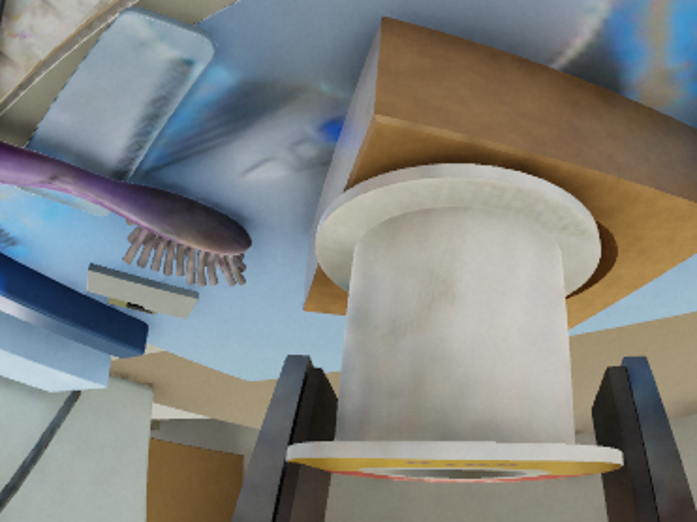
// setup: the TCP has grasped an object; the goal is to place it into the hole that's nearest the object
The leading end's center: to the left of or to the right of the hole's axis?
Left

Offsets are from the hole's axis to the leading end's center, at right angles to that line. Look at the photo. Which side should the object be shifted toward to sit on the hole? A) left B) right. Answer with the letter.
B

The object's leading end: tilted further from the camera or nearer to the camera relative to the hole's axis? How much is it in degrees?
Further, 2 degrees

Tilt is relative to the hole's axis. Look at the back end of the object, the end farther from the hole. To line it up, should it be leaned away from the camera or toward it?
Away

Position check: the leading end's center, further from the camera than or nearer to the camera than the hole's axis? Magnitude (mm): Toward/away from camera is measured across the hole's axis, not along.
Nearer, 15.4 mm

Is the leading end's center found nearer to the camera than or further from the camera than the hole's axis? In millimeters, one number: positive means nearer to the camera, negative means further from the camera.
15.4

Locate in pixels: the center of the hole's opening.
(498, 271)

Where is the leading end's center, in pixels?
(457, 254)

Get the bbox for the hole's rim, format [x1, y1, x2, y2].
[375, 204, 618, 315]

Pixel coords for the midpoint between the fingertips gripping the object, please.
(466, 390)

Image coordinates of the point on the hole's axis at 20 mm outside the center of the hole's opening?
(506, 364)

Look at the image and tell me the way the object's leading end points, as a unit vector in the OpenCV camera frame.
[0.01, -0.89, 0.46]

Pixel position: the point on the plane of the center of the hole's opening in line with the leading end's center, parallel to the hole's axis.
(456, 238)

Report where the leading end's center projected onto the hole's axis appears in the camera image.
(499, 286)
